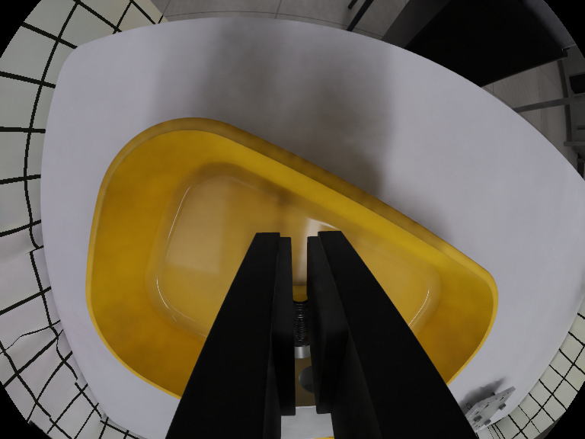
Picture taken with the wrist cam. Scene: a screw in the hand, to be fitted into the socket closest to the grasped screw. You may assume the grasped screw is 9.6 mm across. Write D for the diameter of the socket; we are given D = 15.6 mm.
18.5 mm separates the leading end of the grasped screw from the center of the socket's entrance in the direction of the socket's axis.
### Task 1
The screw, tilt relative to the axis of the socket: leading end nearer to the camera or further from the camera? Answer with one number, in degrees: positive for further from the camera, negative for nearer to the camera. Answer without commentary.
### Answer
0
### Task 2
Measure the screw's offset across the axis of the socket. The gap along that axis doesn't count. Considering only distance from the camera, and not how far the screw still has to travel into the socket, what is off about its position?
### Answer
It is too close to the camera
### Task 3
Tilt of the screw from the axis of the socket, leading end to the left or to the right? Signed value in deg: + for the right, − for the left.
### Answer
1
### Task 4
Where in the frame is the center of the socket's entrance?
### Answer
(319, 378)
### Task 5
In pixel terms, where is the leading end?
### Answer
(300, 349)
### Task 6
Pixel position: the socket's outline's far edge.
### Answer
(319, 364)
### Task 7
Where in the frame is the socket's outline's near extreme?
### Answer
(318, 393)
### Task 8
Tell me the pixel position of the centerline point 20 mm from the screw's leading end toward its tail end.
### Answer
(299, 299)
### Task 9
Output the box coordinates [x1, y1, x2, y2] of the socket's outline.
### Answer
[298, 364, 339, 393]
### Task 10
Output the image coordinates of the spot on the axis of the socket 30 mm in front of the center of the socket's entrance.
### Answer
(325, 318)
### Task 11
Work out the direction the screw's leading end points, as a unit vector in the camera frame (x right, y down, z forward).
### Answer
[0.02, 0.98, 0.18]
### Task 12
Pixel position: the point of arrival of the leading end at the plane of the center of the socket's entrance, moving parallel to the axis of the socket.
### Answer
(298, 383)
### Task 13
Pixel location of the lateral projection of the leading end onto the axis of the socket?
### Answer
(322, 345)
